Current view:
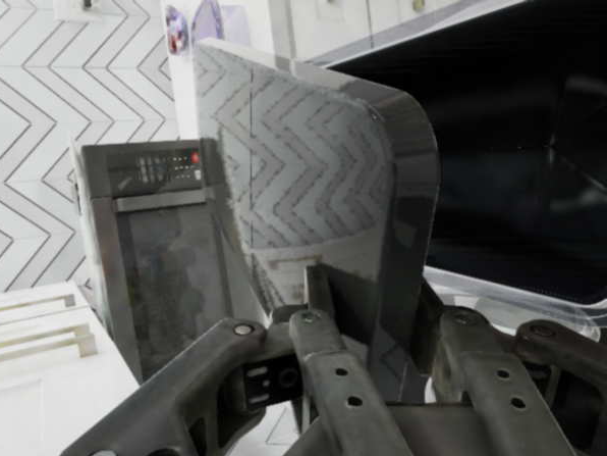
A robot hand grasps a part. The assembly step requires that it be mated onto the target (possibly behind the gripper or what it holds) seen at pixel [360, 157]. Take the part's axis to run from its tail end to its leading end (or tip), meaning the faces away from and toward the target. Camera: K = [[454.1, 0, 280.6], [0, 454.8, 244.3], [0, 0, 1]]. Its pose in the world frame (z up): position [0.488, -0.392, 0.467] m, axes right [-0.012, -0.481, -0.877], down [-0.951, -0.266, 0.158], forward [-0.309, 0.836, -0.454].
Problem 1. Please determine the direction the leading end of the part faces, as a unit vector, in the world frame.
[0.03, -0.17, -0.99]

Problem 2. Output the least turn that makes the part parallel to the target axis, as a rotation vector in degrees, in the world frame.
[10, 2, 0]

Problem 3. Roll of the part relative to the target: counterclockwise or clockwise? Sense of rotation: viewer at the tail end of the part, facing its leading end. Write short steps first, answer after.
Across its leading end, its midline runs from [262, 50] to [263, 276]
Matched to the target, that would run from [252, 53] to [272, 287]
So it's rolled about 16° clockwise
Answer: Clockwise

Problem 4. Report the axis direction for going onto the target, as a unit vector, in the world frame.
[0.00, 0.00, -1.00]

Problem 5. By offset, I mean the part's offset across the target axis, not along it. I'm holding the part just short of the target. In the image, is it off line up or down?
down

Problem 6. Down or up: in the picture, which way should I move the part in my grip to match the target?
up

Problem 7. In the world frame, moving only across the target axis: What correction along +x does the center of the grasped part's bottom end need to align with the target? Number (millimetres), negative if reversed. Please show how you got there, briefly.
Move toward the bottom of the picture ≈ -5.5 mm, along [-0.99, -0.17, 0.00]
Move to the far side ≈ -12.7 mm, along [-0.17, 0.99, 0.00]
x: -5.5 × -0.99 + -12.7 × -0.17 = 7.6 mm
Answer: +7.6

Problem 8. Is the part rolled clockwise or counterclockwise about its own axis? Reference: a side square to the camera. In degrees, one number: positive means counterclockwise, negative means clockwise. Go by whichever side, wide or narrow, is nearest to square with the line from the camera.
-20

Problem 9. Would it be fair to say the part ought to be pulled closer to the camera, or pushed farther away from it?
pulled

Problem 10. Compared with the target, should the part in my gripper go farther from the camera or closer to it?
It should go closer to the camera.

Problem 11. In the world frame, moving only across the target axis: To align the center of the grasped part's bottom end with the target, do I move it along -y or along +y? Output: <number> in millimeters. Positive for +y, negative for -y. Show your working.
Move toward the bottom of the picture ≈ -5.5 mm, along [-0.99, -0.17, 0.00]
Move to the far side ≈ -12.7 mm, along [-0.17, 0.99, 0.00]
y: -5.5 × -0.17 + -12.7 × 0.99 = -11.6 mm
Answer: -11.6

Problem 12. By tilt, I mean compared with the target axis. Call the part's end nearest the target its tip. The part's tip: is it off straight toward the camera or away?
Toward, by 10°.

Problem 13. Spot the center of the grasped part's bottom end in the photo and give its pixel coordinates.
[262, 176]

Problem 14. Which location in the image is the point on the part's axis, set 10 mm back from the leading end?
[245, 178]

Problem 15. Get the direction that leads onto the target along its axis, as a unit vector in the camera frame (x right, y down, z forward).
[0.88, -0.16, 0.45]

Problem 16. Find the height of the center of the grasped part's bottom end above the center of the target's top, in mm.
60.9 mm

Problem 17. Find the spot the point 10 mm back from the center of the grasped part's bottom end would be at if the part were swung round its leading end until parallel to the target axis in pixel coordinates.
[246, 178]

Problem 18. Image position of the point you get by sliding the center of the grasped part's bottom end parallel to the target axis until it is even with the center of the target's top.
[348, 168]
